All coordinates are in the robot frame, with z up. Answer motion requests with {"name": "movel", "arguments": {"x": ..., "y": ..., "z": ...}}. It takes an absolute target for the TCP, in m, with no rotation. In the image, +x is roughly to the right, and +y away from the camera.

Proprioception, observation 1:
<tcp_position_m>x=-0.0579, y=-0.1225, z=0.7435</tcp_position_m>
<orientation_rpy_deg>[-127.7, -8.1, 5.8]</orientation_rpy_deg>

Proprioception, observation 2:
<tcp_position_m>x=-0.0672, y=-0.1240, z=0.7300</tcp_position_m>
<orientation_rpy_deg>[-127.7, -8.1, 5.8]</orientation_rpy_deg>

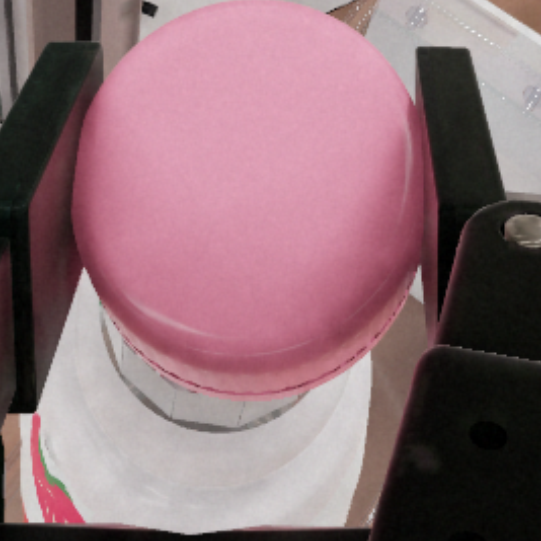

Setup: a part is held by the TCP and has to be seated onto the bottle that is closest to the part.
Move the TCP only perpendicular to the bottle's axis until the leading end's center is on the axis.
{"name": "movel", "arguments": {"x": -0.0687, "y": -0.1199, "z": 0.7300}}
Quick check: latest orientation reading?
[-127.7, -8.1, 5.8]
